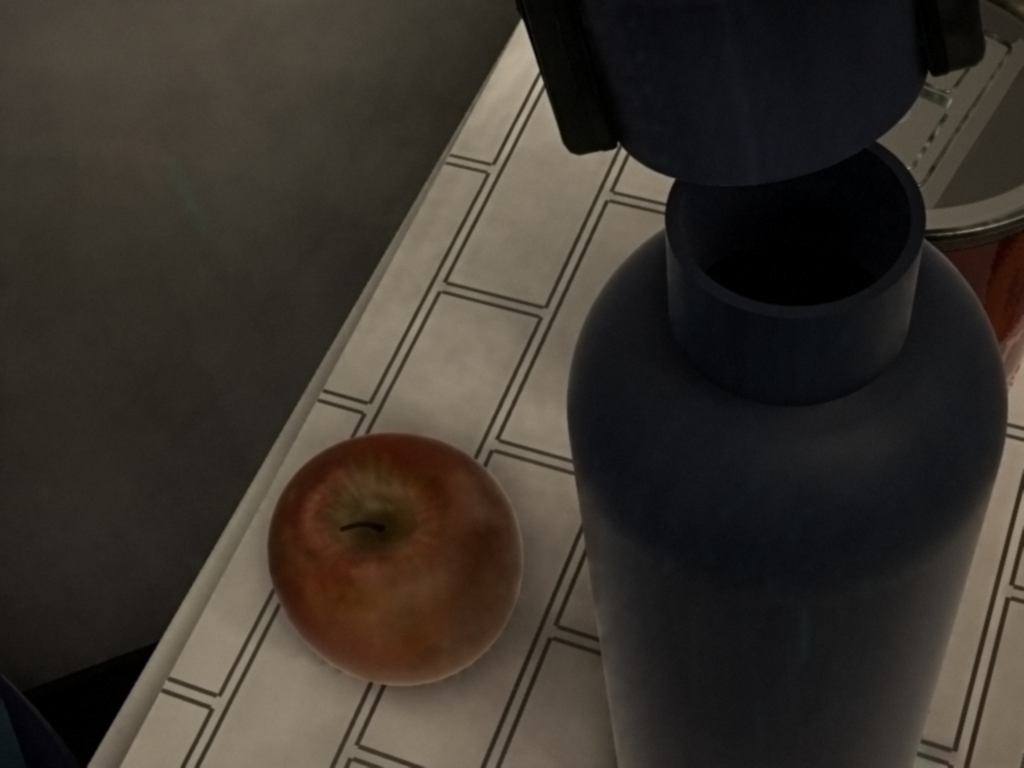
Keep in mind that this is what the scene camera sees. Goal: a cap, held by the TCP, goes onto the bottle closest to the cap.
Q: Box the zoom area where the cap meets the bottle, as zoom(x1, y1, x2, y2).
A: zoom(474, 0, 1024, 550)
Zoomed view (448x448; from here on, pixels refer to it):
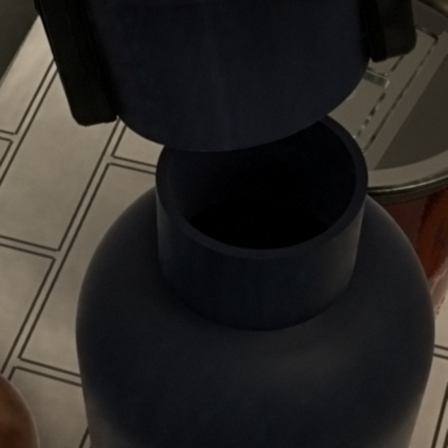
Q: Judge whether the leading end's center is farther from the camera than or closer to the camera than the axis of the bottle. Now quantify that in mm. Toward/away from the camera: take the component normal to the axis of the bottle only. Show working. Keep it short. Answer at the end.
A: Leading end at (237, 69), bottle at (260, 174)
Gap along the axis ≈ 21.2 mm
Pushed straight on, it lands at (234, 155)
Its miss has a component of 19.0 px farther from the camera
Scale that way ≈ 4.38 px/mm
Offset = 19.0 / 4.38 = 4.3 mm
=> Farther, 4.3 mm
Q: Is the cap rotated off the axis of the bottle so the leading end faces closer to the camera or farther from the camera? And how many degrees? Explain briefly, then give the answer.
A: If it were straight, the cap would be seen about 45° from end-on
It's seen about 55° from end-on
Its top leans 55 - 45 = 10° farther from the camera, so its leading end points closer to the camera
=> Closer, 10°
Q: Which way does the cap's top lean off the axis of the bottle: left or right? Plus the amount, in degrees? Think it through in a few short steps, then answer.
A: Leading end at (237, 69)
10 mm back along its center line: (227, 17)
If it were straight, that would be at (239, 23)
The difference has a component of 12.1 px left
At about 6.46 px/mm, that's 12.1 / 6.46 = 1.9 mm
Its top leans asin(1.9 / 10) = 11° that way, so its leading end points right
=> Left, 11°
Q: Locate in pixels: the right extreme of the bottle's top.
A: (369, 177)
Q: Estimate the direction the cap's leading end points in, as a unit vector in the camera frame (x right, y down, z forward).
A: [0.27, 0.68, 0.68]
